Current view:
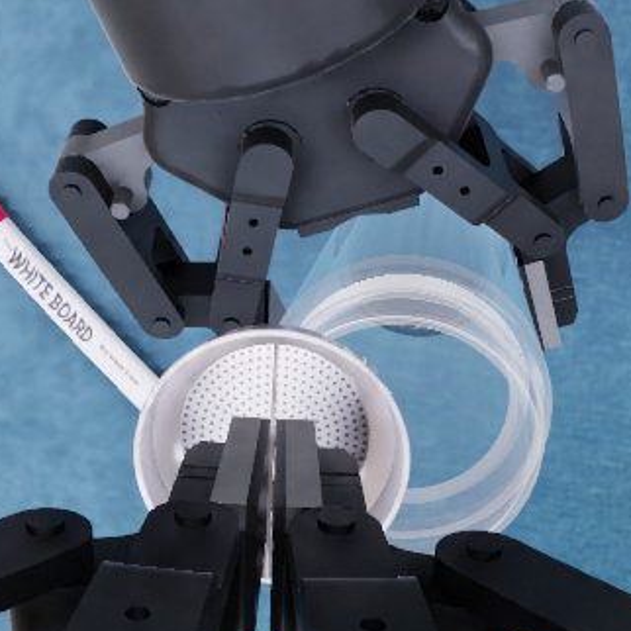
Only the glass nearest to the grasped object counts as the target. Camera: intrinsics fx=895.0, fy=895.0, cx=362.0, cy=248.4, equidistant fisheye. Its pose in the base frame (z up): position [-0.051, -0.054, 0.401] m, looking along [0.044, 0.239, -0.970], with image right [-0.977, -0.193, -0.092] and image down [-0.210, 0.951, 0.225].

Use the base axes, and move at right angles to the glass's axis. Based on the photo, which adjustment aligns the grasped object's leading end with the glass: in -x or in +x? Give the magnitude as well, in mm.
25 mm -x
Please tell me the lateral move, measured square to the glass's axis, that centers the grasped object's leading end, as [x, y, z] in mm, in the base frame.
[-24.9, 3.3, 0.0]
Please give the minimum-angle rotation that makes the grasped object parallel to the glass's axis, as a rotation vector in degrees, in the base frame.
[-6, 7, 0]
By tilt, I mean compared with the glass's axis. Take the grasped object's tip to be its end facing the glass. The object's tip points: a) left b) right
a
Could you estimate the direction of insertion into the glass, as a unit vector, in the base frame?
[0.00, 0.00, -1.00]
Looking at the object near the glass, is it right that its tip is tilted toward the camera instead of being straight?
No
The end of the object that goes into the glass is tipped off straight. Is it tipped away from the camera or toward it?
away
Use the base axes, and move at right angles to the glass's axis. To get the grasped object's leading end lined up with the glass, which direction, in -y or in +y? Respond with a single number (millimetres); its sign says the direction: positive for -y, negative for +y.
-3
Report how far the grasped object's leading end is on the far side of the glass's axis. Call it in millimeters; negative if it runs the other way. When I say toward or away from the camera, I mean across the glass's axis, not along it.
-2
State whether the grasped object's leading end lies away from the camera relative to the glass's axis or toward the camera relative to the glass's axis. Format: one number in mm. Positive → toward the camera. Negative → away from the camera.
2
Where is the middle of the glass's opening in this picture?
(398, 449)
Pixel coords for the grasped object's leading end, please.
(274, 435)
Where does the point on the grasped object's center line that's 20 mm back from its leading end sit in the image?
(269, 475)
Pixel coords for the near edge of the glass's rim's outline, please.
(434, 329)
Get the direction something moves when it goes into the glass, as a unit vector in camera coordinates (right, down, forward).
[0.09, -0.23, 0.97]
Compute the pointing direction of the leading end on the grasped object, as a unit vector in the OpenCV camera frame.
[-0.05, -0.16, 0.99]
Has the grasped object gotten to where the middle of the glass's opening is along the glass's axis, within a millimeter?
no
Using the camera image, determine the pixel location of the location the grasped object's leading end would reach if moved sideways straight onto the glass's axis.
(394, 477)
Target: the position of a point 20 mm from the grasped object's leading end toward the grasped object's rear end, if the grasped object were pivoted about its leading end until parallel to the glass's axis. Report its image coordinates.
(253, 482)
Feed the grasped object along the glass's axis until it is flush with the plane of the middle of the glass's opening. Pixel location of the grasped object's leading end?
(285, 410)
